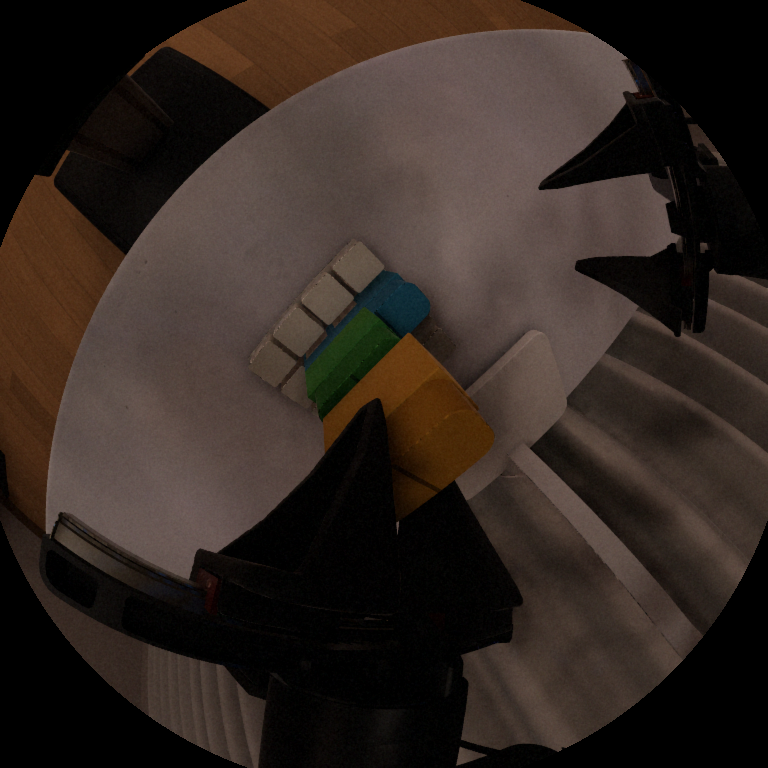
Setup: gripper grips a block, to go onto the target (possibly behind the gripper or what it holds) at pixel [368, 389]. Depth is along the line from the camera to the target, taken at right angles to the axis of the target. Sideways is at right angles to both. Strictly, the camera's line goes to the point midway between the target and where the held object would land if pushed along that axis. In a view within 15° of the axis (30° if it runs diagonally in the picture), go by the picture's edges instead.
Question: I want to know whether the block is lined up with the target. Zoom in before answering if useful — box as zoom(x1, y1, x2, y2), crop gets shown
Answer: zoom(250, 280, 460, 490)
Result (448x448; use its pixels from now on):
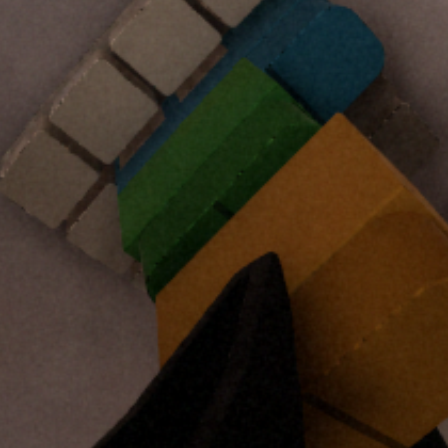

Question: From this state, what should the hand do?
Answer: Tilt the block's back end 6° to the right, pivoting on its leading end. Move the block 5.4 mm to the left and 2.7 mm toward the viewer. Then slide it straight on.

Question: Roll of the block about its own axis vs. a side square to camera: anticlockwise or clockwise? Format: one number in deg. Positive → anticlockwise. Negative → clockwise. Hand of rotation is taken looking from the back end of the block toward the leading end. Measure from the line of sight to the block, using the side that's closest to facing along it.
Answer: 26

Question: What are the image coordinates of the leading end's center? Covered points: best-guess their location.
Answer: (285, 243)

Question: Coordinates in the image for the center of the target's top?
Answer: (253, 234)

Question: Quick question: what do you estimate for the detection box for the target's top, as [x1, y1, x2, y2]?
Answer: [147, 125, 360, 332]

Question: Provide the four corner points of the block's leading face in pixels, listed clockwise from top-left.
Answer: (337, 110), (417, 189), (242, 352), (153, 297)

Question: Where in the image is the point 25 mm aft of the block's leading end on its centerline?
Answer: (310, 307)

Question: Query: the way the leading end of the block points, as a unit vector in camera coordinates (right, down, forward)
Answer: [-0.20, -0.48, 0.85]

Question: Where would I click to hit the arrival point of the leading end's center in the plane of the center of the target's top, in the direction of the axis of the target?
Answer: (277, 231)

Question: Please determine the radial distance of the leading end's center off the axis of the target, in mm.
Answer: 6.0
